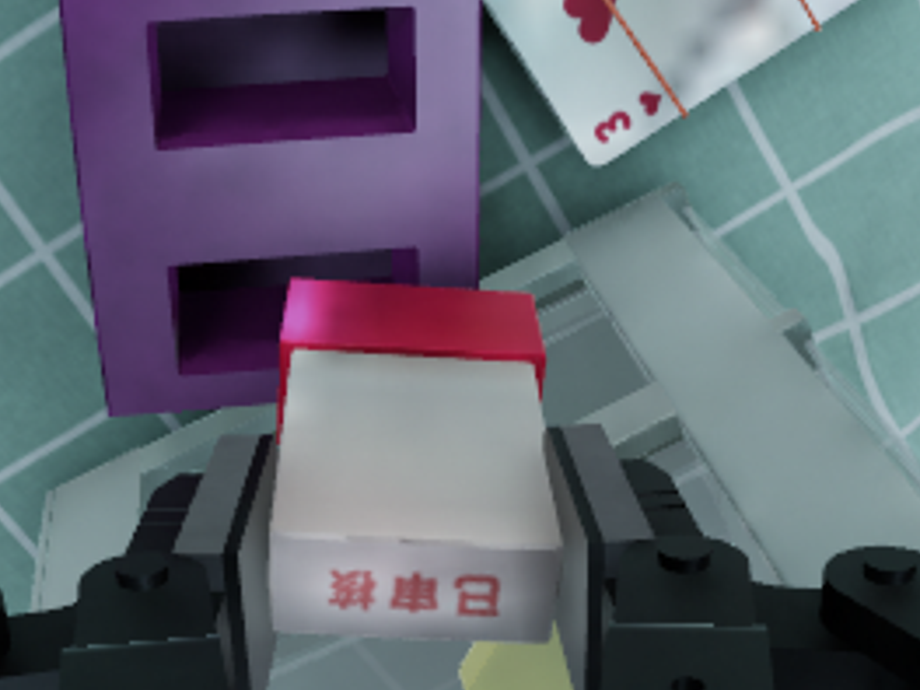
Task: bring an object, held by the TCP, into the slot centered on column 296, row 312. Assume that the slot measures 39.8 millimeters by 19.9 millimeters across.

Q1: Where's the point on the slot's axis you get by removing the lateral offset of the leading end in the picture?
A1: (300, 335)
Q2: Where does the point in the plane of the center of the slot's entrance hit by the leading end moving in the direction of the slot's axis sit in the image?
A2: (400, 312)
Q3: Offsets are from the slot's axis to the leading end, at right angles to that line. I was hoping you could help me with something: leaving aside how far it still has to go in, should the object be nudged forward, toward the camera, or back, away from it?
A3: forward
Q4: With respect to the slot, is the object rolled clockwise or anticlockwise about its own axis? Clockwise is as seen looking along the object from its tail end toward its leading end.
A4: Clockwise
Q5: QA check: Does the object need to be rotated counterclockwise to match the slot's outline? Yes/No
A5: Yes
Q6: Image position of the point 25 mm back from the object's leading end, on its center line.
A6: (410, 417)
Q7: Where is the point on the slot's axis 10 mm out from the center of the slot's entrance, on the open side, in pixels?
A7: (301, 341)
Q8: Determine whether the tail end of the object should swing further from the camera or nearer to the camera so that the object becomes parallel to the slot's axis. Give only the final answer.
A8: Further
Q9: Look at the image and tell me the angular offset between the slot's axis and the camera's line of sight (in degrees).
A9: 27°
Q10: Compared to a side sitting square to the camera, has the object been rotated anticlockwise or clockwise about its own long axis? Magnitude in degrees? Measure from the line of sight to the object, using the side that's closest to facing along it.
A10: Clockwise, 5°
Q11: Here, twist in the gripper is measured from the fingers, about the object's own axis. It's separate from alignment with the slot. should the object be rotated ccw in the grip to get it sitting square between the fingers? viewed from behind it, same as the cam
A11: yes
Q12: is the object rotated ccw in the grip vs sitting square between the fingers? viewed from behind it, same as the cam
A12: no
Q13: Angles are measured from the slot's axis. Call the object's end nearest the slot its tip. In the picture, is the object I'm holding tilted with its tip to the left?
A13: No
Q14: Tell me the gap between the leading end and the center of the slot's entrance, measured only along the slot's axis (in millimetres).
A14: 8 mm
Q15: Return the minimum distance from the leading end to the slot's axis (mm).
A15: 17 mm
